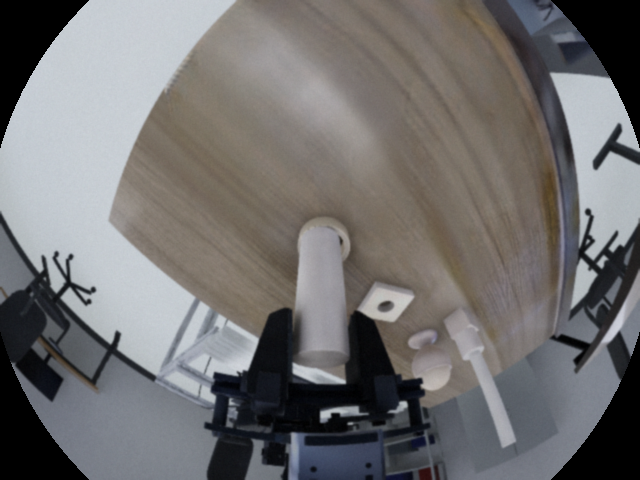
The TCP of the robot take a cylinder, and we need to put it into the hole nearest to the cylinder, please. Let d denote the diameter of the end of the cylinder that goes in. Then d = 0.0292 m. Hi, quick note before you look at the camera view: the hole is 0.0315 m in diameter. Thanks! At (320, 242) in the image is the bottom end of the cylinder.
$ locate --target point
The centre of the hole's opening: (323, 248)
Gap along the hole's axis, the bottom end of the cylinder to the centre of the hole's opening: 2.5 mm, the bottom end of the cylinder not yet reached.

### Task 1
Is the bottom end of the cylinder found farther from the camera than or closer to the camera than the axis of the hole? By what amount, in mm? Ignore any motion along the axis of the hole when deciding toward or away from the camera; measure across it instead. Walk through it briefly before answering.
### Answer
Leading end at (320, 242), hole at (323, 248)
Gap along the axis ≈ 2.5 mm
Pushed straight in, it lands at (320, 240)
Its miss has a component of 8.4 px closer to the camera
Scale that way ≈ 1.1 px/mm
Offset = 8.4 / 1.1 = 7.6 mm
=> closer, 7.6 mm

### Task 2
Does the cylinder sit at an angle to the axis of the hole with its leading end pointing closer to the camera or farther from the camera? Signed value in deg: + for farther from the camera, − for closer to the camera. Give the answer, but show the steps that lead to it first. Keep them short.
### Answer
Leading end at (320, 242)
50 mm back along its center line: (321, 297)
If it were straight, that would be at (319, 288)
The difference has a component of 9.9 px farther from the camera
At about 1.22 px/mm, that's 9.9 / 1.22 = 8.1 mm
Its tail end leans asin(8.1 / 50) = 9° that way, so its leading end points closer to the camera
=> -9

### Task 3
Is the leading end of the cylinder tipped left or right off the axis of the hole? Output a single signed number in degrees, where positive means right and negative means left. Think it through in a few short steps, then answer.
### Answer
Leading end at (320, 242)
50 mm back along its center line: (321, 297)
If it were straight, that would be at (319, 288)
The difference has a component of 1.5 px right
At about 1.72 px/mm, that's 1.5 / 1.72 = 0.9 mm
Its tail end leans asin(0.9 / 50) = 1° that way, so its leading end points left
=> -1

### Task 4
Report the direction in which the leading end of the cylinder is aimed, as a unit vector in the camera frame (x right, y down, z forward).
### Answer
[-0.01, -0.65, 0.76]
